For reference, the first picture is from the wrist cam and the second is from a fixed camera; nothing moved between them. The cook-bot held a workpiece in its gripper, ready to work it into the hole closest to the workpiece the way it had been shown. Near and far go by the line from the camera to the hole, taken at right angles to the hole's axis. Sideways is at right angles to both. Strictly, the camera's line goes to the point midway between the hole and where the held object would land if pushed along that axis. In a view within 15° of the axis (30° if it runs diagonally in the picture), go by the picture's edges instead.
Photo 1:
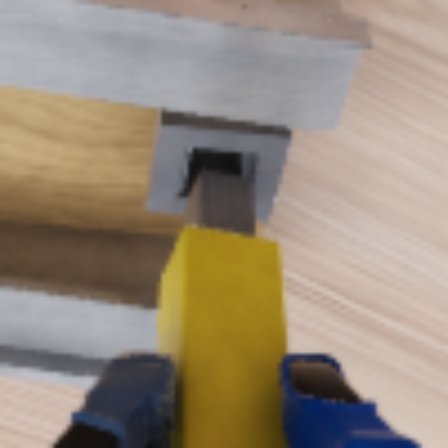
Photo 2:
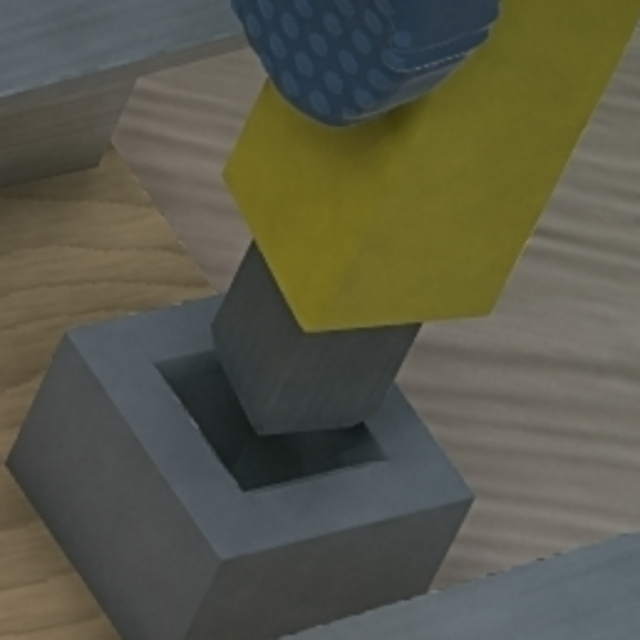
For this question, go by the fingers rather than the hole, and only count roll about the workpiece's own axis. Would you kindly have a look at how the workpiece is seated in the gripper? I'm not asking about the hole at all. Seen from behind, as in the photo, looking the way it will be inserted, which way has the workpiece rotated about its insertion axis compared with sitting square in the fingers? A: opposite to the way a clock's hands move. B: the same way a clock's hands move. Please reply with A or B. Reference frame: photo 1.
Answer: B
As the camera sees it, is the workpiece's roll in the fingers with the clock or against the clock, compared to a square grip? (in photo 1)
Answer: with the clock
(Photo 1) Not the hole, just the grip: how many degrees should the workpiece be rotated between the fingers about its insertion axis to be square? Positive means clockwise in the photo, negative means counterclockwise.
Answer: -14°
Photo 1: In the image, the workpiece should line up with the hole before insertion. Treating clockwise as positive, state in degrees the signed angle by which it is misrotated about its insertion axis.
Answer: +8°
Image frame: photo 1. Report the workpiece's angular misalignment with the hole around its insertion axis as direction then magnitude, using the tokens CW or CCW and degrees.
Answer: CW 8
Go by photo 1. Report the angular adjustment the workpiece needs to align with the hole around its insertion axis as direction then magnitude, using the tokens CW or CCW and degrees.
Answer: CCW 8
